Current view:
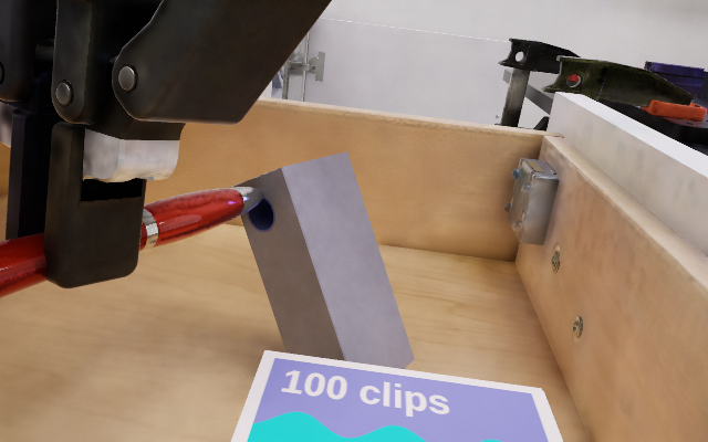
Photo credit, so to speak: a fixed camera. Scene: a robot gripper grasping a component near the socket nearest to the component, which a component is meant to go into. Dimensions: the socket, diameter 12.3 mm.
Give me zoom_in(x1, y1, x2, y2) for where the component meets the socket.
zoom_in(160, 130, 310, 280)
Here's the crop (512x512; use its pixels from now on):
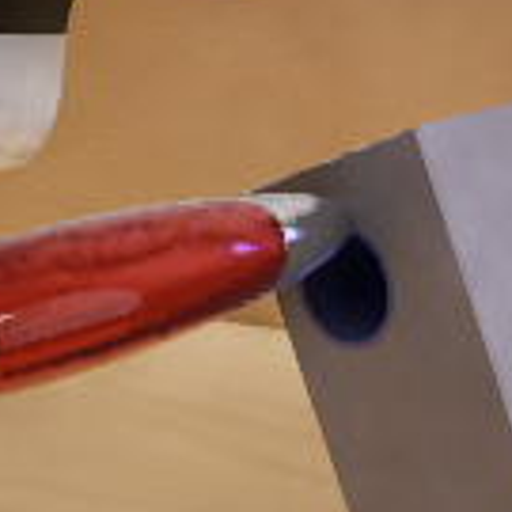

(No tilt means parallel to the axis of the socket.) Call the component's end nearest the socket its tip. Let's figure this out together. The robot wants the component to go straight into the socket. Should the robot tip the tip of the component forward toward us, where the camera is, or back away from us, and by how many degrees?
Forward toward us, 5.8 degrees.

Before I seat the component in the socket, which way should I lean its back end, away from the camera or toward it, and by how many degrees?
Away from the camera, by 5.8 degrees.

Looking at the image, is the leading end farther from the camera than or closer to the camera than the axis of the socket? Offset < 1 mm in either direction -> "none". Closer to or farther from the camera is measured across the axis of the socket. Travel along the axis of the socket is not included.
Closer
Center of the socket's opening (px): [344, 285]
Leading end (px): [343, 220]
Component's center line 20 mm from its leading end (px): [214, 257]
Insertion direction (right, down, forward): [0.56, -0.23, 0.80]

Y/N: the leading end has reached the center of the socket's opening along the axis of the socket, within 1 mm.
Yes
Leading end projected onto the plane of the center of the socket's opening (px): [346, 219]
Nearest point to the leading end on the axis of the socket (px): [340, 286]
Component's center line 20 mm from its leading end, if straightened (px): [199, 260]
